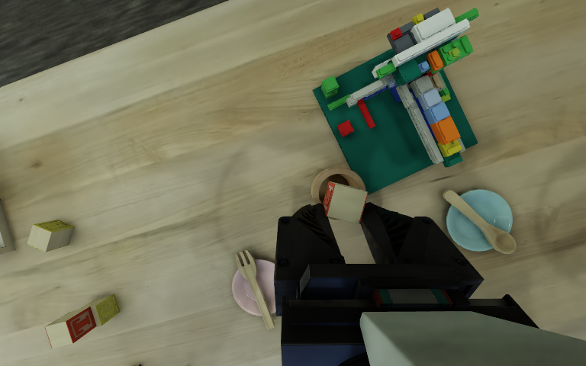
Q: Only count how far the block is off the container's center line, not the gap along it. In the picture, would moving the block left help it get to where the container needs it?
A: No
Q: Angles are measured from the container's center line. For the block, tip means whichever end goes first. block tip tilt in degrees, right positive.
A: -4
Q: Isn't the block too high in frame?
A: No
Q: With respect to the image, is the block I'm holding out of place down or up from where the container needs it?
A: down
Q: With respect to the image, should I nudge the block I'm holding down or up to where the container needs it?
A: up
